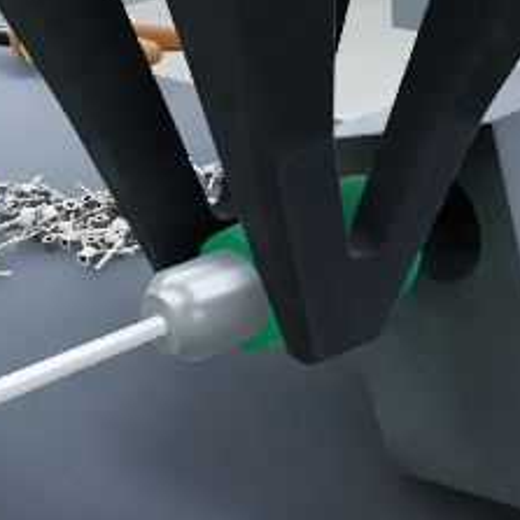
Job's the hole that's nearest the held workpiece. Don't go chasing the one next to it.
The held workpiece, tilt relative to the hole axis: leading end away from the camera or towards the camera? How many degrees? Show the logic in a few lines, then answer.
Leading end at (377, 235)
50 mm back along its center line: (79, 357)
If it were straight, that would be at (68, 379)
The difference has a component of 16.7 px towards the camera
At about 2.74 px/mm, that's 16.7 / 2.74 = 6.1 mm
Its tail end leans asin(6.1 / 50) = 7° that way, so its leading end points away from the camera
Final answer: Away, 7 deg
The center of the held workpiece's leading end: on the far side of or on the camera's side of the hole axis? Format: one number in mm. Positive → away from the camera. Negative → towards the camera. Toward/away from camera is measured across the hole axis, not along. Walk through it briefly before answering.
Leading end at (377, 235), hole at (433, 224)
Gap along the axis ≈ 9.4 mm
Pushed straight in, it lands at (421, 215)
Its miss has a component of 7.2 px away from the camera
Scale that way ≈ 4.15 px/mm
Offset = 7.2 / 4.15 = 1.7 mm
Final answer: 1.7
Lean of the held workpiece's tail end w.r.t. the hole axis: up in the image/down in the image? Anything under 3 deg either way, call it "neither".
neither
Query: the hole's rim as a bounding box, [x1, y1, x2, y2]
[389, 162, 481, 283]
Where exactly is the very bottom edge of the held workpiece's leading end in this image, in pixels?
(403, 294)
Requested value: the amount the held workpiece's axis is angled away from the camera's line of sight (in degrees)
47 deg
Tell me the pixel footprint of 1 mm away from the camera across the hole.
4.2
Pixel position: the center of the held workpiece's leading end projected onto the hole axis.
(389, 245)
